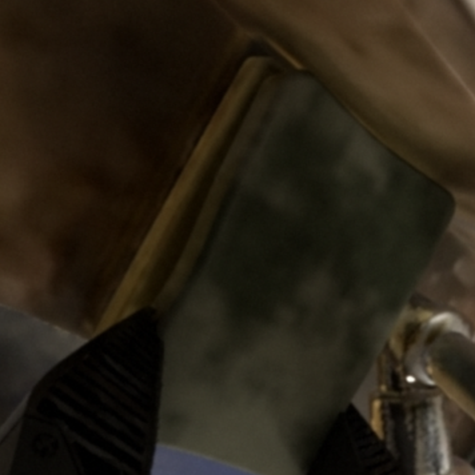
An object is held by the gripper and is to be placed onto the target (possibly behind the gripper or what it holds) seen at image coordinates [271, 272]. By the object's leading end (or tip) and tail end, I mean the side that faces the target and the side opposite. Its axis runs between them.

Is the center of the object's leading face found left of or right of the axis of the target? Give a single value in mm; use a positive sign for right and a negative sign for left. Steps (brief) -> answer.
Leading end at [273, 289], target at [271, 272]
Gap along the axis ≈ 11.4 mm
Pushed straight on, it lands at [261, 276]
Its miss has a component of 10.1 px left
Scale that way ≈ 2.8 px/mm
Offset = 10.1 / 2.8 = 3.6 mm
Final answer: -3.6
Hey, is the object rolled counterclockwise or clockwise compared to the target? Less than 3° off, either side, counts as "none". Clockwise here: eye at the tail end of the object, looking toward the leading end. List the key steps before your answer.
Across its leading end, its midline runs from [197, 432] to [353, 140]
Matched to the target, that would run from [197, 432] to [353, 140]
So it's rolled about 0°
Final answer: none
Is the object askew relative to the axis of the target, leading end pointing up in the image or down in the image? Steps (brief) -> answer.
Leading end at [273, 289]
20 mm back along its center line: [302, 307]
If it were straight, that would be at [299, 315]
The difference has a component of 6.9 px up in the image
At about 3.15 px/mm, that's 6.9 / 3.15 = 2.2 mm
Its tail end leans asin(2.2 / 20) = 6° that way, so its leading end points down in the image
Final answer: down
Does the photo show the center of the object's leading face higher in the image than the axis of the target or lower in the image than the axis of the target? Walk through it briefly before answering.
Leading end at [273, 289], target at [271, 272]
Gap along the axis ≈ 11.4 mm
Pushed straight on, it lands at [261, 276]
Its miss has a component of 2.8 px down in the image
Scale that way ≈ 2.75 px/mm
Offset = 2.8 / 2.75 = 1.0 mm
Final answer: lower
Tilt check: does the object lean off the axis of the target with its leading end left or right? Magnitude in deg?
3° left
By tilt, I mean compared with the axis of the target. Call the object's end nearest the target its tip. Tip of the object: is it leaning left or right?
Left.
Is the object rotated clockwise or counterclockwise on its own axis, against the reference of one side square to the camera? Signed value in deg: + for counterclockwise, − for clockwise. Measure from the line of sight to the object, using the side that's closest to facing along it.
5
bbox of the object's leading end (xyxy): [96, 73, 422, 456]
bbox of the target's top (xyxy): [88, 51, 432, 429]
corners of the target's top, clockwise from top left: [267, 51], [432, 186], [274, 429], [88, 369]
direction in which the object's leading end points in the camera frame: [-0.43, -0.29, 0.86]
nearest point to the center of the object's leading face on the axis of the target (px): [284, 284]
